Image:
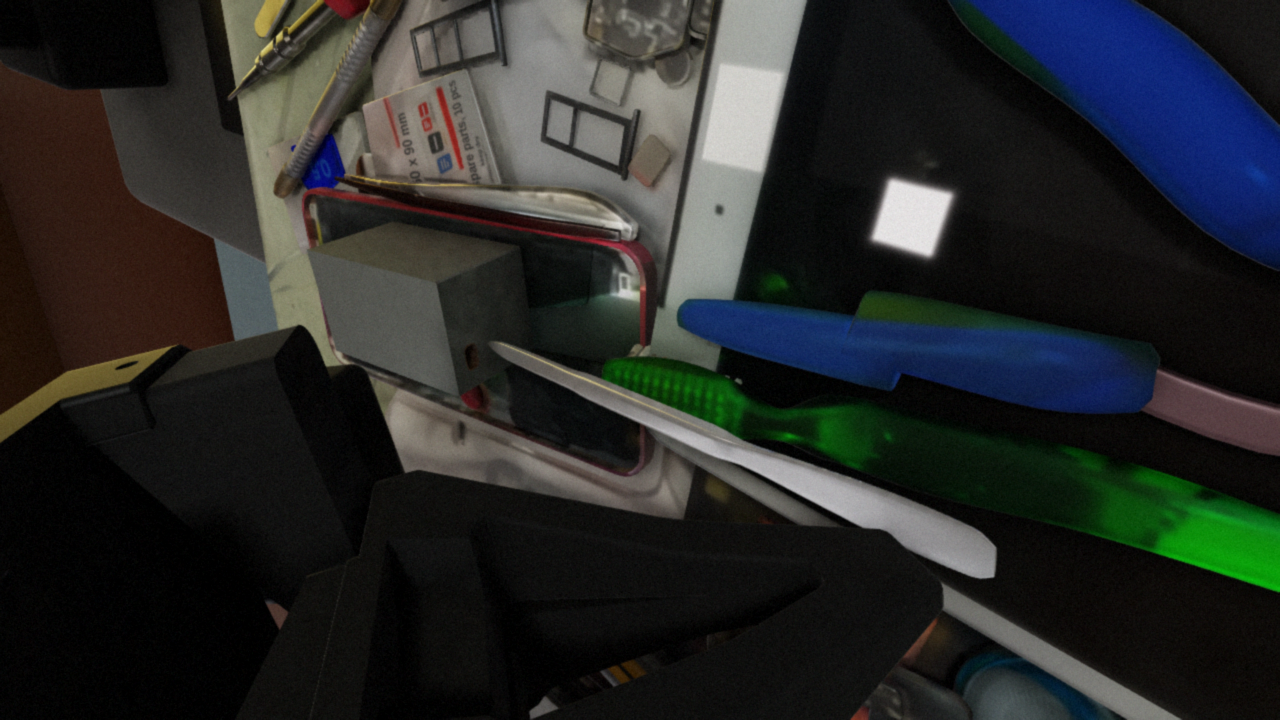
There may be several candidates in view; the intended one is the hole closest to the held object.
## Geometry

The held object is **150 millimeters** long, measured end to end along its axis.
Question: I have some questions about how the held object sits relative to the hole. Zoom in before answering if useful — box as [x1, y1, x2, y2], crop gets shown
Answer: [440, 290, 560, 410]
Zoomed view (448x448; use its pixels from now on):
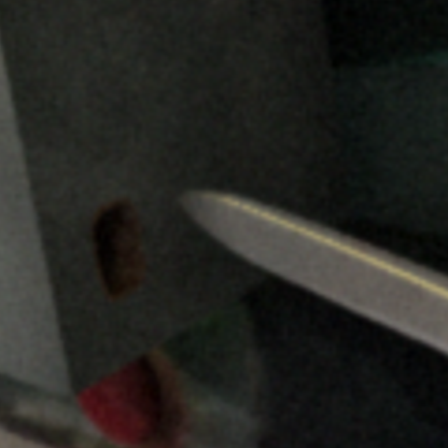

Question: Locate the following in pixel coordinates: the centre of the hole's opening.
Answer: (118, 249)

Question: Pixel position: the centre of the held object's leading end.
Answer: (181, 200)

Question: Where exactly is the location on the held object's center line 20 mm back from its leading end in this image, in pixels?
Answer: (302, 252)

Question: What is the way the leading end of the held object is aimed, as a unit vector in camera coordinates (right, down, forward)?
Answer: [-0.62, -0.21, 0.75]

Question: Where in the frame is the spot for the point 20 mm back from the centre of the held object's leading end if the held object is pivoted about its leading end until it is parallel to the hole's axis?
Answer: (365, 257)

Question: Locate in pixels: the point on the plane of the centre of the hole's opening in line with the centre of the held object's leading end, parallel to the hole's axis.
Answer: (172, 197)

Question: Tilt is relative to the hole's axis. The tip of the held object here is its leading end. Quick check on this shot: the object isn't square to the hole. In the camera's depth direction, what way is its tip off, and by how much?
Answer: Away from the camera, 18°

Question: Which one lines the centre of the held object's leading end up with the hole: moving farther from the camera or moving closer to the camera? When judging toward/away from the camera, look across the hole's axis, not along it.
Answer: closer

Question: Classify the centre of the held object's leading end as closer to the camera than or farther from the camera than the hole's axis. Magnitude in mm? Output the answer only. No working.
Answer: 4 mm farther

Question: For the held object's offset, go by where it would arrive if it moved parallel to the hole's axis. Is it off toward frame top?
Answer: Yes

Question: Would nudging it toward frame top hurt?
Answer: Yes
